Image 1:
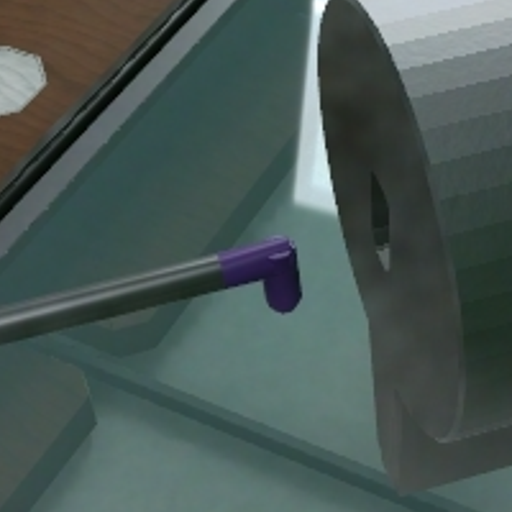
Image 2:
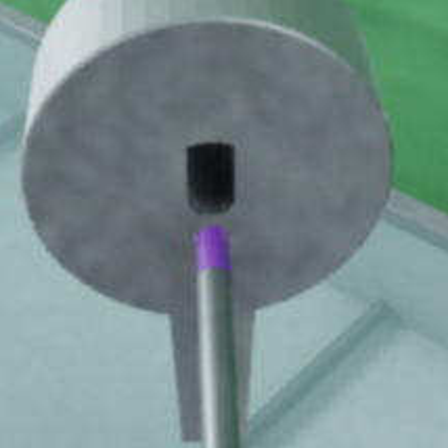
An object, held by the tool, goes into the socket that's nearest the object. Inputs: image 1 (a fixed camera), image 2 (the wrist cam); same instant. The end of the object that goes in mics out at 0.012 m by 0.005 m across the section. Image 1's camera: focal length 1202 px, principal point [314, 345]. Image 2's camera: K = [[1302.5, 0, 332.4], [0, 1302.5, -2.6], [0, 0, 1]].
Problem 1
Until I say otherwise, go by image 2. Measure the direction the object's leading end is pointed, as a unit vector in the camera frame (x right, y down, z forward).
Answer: [-0.11, -0.49, 0.86]
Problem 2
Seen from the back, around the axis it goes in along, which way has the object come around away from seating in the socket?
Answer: Counterclockwise
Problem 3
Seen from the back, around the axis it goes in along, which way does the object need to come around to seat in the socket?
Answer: Clockwise
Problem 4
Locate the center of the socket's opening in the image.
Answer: [210, 179]
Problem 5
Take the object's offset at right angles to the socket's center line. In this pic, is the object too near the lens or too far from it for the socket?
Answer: Too far
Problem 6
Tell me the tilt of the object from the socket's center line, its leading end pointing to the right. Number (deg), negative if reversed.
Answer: 1
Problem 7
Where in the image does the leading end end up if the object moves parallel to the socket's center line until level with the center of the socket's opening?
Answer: [211, 204]
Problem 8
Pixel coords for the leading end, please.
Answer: [214, 251]
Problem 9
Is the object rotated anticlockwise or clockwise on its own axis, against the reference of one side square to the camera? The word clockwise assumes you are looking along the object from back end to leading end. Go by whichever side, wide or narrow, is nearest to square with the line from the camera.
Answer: Anticlockwise
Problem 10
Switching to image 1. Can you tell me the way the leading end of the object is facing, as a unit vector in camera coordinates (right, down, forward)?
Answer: [0.96, -0.25, 0.12]
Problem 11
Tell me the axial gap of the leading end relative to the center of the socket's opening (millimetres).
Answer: 12 mm
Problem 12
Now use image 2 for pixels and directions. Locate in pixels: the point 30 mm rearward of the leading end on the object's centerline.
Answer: [220, 392]
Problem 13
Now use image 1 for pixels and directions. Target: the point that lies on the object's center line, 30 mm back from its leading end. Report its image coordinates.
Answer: [86, 324]
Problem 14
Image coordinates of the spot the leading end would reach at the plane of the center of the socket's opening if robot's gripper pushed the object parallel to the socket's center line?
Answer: [381, 250]
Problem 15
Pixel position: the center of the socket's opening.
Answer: [380, 223]
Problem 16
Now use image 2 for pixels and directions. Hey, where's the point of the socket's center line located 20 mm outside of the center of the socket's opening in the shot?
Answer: [215, 257]
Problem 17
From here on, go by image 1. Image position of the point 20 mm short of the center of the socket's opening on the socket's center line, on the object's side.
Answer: [239, 258]
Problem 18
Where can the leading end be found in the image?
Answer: [297, 271]
